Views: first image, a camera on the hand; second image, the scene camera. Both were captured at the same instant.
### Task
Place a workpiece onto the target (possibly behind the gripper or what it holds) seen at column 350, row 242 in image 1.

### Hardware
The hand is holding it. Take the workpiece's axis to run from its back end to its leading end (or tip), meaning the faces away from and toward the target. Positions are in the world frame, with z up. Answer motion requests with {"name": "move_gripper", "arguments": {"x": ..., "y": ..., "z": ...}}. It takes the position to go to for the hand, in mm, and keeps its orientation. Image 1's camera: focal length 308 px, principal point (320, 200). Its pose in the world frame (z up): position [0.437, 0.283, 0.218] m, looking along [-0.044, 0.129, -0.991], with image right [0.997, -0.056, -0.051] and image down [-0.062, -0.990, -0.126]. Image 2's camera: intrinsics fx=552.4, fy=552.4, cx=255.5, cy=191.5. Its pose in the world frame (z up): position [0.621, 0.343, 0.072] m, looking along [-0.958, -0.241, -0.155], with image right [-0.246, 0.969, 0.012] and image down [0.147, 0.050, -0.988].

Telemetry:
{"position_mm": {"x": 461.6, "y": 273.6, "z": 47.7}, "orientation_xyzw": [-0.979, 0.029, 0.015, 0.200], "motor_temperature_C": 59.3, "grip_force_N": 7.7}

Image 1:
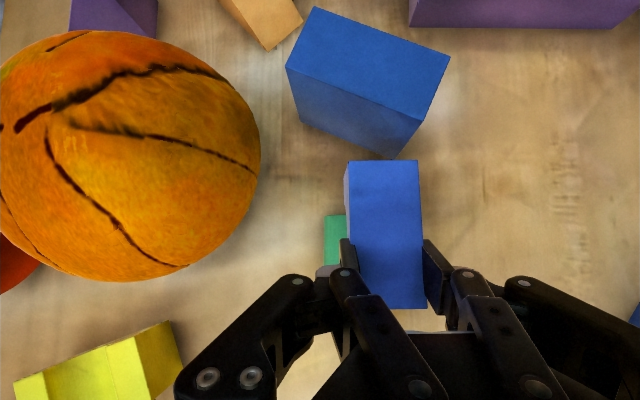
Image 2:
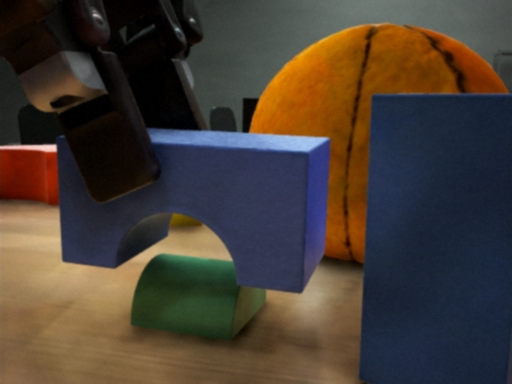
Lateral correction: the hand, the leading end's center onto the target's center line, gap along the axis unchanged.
{"name": "move_gripper", "arguments": {"x": 447.2, "y": 270.0, "z": 47.7}}
